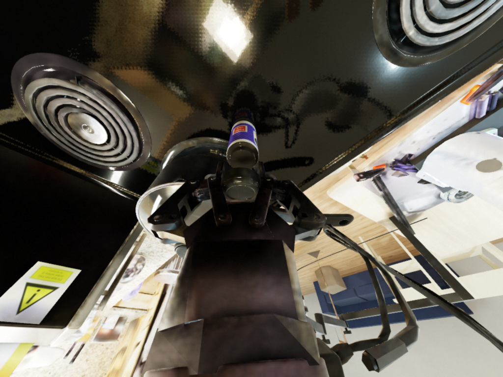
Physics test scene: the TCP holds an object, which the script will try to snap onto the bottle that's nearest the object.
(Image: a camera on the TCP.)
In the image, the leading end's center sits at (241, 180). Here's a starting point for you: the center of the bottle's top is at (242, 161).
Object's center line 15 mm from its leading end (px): (240, 191)
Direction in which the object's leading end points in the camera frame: [-0.01, -0.83, 0.56]
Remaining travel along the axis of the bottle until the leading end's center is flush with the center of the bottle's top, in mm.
Hard to tell at this size: probably 34 to 54 mm. A closer look would help.
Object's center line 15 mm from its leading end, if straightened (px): (240, 188)
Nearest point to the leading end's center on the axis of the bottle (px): (241, 178)
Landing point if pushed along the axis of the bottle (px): (241, 162)
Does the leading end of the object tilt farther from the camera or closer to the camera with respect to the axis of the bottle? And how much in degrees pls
Closer, 15.2 deg
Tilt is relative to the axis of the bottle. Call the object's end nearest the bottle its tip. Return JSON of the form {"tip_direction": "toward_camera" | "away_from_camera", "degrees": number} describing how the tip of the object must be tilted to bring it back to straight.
{"tip_direction": "away_from_camera", "degrees": 15.2}
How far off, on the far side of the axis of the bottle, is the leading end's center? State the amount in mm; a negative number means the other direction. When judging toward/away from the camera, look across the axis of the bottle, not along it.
2
